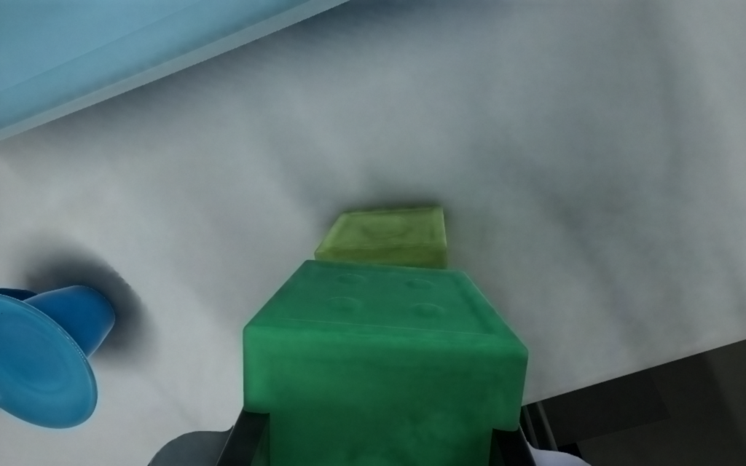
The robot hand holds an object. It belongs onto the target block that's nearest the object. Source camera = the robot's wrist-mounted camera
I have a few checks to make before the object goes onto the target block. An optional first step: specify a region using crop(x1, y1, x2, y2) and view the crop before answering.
crop(150, 26, 590, 466)
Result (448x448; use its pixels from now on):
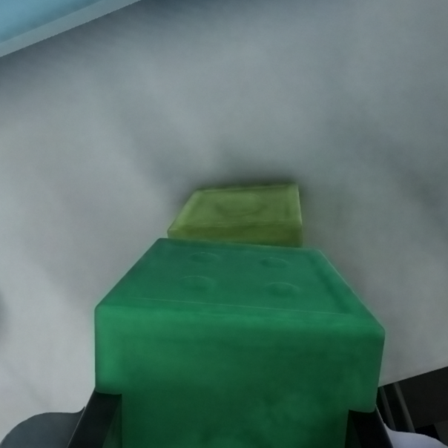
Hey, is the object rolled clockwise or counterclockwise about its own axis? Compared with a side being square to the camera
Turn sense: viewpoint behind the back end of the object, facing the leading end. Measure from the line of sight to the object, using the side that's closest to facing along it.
clockwise
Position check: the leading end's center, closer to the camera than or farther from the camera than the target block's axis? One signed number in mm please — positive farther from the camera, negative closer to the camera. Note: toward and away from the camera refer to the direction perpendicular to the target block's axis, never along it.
-5.4
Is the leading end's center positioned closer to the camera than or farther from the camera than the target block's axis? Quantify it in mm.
closer, 5.4 mm
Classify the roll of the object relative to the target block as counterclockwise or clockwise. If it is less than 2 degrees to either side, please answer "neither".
clockwise
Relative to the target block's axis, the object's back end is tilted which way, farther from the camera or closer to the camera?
closer
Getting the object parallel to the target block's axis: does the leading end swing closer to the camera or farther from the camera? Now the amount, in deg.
closer, 13 degrees
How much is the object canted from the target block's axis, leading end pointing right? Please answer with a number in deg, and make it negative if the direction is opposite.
-4
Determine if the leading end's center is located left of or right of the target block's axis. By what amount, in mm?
right, 0.8 mm
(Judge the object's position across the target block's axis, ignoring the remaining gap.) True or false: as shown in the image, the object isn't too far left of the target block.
True
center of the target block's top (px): [238, 285]
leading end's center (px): [234, 318]
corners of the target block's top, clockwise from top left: [165, 230], [302, 223], [307, 337], [186, 336]
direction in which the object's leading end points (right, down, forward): [0.03, -0.18, 0.98]
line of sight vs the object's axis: 27 degrees
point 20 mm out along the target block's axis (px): [232, 316]
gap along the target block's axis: 27.2 mm
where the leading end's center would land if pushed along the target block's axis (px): [242, 275]
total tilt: 14 degrees
